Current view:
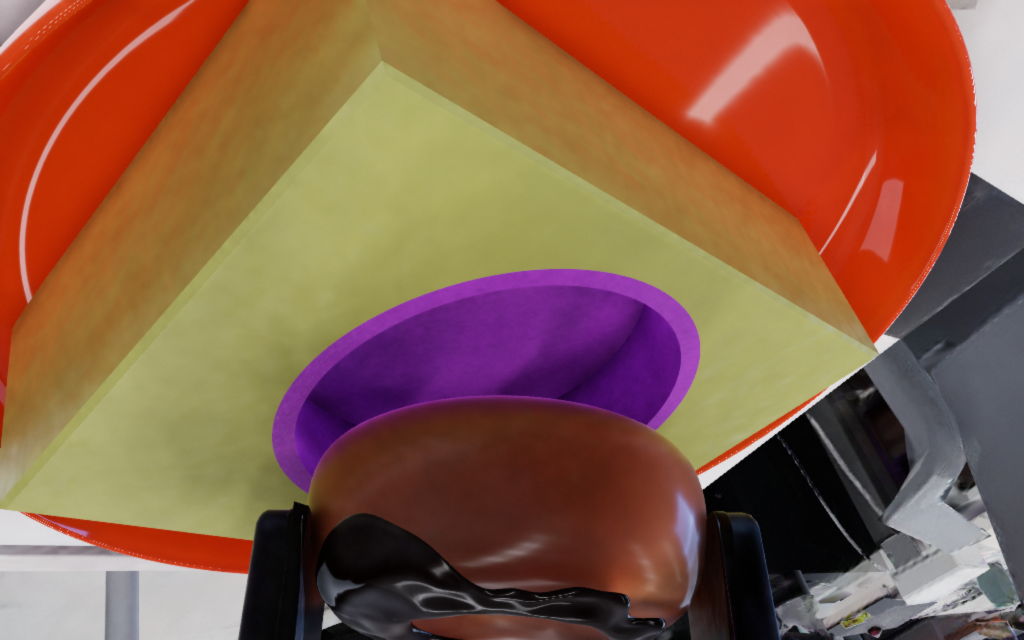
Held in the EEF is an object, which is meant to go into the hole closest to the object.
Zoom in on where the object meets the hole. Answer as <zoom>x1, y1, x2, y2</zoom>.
<zoom>270, 20, 890, 640</zoom>
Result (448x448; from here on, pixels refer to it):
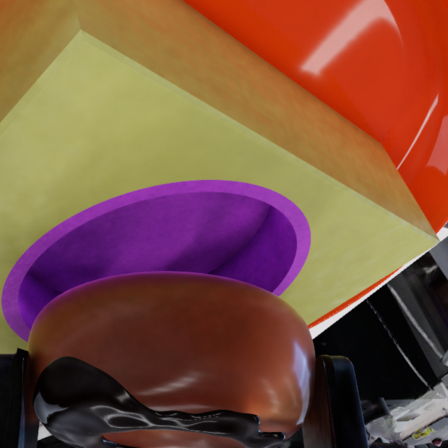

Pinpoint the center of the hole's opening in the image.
[162, 285]

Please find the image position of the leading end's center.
[172, 318]

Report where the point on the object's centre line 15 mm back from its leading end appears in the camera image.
[170, 384]

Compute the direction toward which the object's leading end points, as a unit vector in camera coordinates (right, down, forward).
[0.02, -0.87, 0.50]

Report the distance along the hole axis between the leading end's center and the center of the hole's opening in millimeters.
7.1 mm

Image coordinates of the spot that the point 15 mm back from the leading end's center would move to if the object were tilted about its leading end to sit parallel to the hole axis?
[189, 379]

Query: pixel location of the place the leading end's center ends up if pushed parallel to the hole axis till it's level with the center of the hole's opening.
[164, 291]

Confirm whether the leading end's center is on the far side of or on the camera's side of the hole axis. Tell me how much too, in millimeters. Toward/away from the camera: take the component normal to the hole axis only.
2.7 mm to the far side

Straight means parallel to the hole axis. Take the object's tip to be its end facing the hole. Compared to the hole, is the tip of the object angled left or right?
Right.

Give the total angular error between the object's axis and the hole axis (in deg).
17
